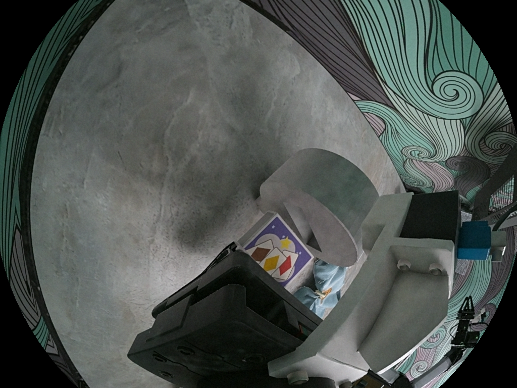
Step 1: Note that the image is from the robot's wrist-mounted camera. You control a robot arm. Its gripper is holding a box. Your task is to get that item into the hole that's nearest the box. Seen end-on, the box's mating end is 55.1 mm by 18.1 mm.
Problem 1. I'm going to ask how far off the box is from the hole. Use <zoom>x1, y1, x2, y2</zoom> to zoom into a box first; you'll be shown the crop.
<zoom>230, 180, 360, 310</zoom>
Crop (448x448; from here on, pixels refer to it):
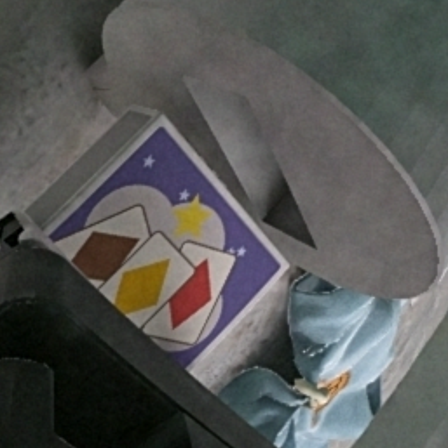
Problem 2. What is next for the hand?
Tilt the box's tail end 4.2° nearer to the camera, pivoting on its leading end. Roll it 19.2° clockwise, as seen from its tail end. Move the box 4.8 mm to the right and 14.0 mm nearer to the camera. Then push it straight in.
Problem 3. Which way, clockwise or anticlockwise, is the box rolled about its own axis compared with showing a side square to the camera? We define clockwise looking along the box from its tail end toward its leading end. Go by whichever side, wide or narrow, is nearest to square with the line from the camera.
clockwise
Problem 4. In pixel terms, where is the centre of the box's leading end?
[215, 186]
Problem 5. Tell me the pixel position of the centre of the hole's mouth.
[256, 170]
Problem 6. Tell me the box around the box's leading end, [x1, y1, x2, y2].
[133, 102, 293, 264]
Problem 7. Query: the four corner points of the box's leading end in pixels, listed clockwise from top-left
[133, 102], [163, 109], [293, 264], [255, 244]
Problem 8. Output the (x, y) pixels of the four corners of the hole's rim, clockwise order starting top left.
[179, 72], [246, 96], [317, 250], [261, 221]
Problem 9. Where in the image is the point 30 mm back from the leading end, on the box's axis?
[129, 274]
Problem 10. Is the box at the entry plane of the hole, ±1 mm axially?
no
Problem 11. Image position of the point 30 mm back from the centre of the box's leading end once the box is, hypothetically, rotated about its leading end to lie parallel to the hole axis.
[132, 276]
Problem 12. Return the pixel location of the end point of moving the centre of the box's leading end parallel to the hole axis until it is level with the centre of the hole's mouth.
[228, 171]
